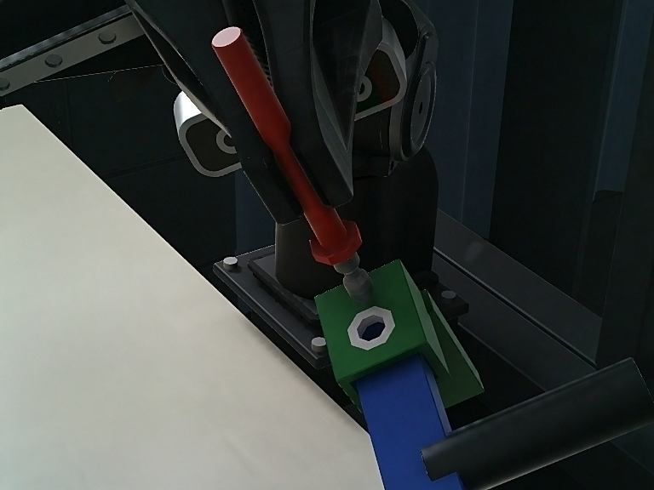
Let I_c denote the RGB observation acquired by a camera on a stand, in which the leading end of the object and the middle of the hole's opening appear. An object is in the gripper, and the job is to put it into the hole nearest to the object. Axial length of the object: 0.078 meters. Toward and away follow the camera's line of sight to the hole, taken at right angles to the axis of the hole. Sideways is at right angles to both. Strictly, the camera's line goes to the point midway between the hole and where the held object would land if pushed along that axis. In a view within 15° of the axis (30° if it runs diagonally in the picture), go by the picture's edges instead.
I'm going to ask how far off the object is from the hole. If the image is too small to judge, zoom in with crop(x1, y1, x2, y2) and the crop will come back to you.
crop(270, 190, 440, 360)
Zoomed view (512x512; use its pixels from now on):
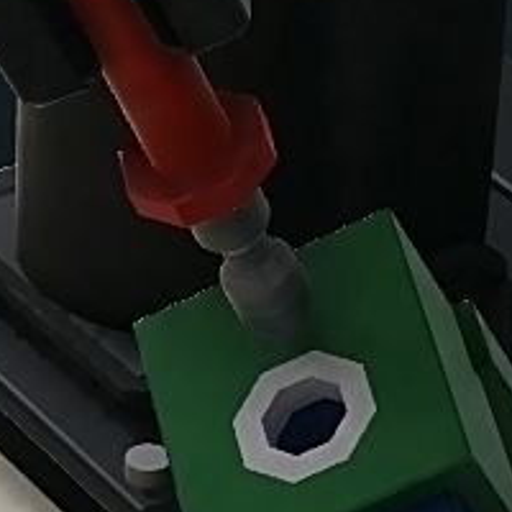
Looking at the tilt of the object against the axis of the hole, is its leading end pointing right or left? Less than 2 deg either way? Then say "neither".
Left
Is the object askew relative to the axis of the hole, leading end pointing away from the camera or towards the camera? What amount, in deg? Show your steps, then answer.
Leading end at (289, 328)
30 mm back along its center line: (147, 63)
If it were straight, that would be at (128, 99)
The difference has a component of 19.9 px away from the camera
At about 9.7 px/mm, that's 19.9 / 9.7 = 2.1 mm
Its tail end leans asin(2.1 / 30) = 4° that way, so its leading end points towards the camera
So: Towards, 4 deg
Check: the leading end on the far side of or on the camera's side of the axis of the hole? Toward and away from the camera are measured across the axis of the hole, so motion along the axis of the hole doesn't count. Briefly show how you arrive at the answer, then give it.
Leading end at (289, 328), hole at (304, 416)
Gap along the axis ≈ 1.2 mm
Pushed straight in, it lands at (295, 337)
Its miss has a component of 69.6 px away from the camera
Scale that way ≈ 9.89 px/mm
Offset = 69.6 / 9.89 = 7.0 mm
So: Far side
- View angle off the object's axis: 46 deg
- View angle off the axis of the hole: 40 deg
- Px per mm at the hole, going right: 13.2
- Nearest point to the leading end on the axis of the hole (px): (298, 407)
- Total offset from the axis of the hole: 7.6 mm
